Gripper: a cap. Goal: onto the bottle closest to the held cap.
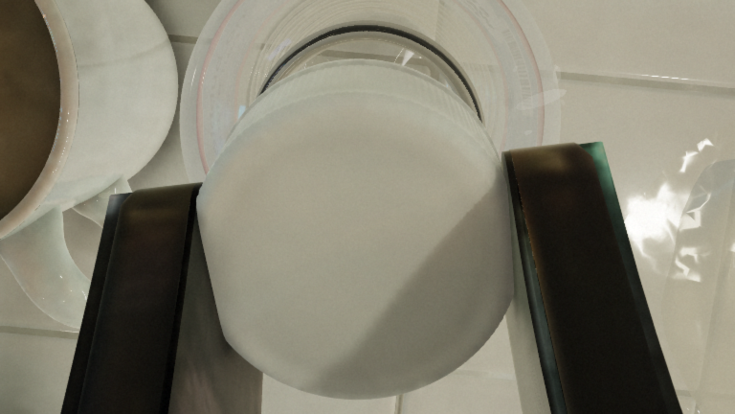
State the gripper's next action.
Swing the cap's tail end 11° up in the image, pivoting on its leading end. Move the cap 4 mm up in the image. Then slide it straight on.

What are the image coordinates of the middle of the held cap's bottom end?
[359, 203]

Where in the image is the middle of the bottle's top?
[366, 150]

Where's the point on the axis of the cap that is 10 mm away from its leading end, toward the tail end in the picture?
[356, 247]

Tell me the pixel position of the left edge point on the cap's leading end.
[215, 202]

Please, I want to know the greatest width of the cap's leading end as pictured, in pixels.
289

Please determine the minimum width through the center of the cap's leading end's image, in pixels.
271

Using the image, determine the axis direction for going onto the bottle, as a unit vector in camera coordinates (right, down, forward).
[0.01, -0.16, 0.99]

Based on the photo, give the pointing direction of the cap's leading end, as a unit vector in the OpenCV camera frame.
[0.02, -0.34, 0.94]

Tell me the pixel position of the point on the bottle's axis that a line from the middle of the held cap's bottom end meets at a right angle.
[364, 161]

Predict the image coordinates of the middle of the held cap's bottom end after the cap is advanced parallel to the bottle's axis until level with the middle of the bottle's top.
[361, 186]

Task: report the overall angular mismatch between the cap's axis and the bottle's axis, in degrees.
11
